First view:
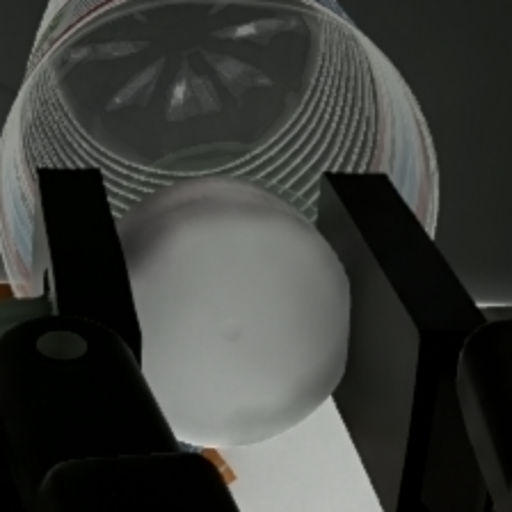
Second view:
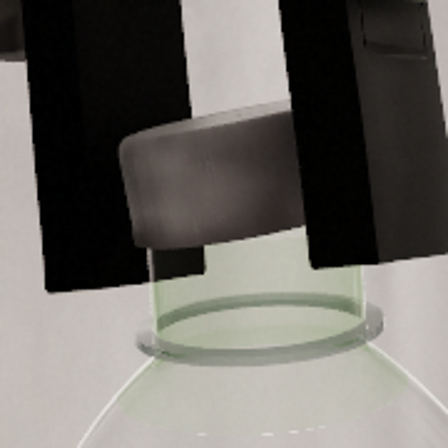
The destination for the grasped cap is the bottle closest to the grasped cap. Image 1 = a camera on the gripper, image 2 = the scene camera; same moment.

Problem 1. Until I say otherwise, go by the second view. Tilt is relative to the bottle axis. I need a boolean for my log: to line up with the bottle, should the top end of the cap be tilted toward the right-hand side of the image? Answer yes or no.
yes
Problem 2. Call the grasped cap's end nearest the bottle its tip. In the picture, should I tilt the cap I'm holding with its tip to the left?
Yes
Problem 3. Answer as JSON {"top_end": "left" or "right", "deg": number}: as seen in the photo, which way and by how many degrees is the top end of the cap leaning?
{"top_end": "left", "deg": 8}
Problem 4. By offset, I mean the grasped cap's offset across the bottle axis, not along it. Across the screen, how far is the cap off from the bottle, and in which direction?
1 mm to the right
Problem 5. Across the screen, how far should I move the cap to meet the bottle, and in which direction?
1 mm to the left
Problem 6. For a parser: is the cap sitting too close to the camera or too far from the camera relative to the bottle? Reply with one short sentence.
It is too close to the camera.
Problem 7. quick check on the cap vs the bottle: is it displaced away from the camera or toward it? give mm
toward the camera, 5 mm
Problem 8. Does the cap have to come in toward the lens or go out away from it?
out
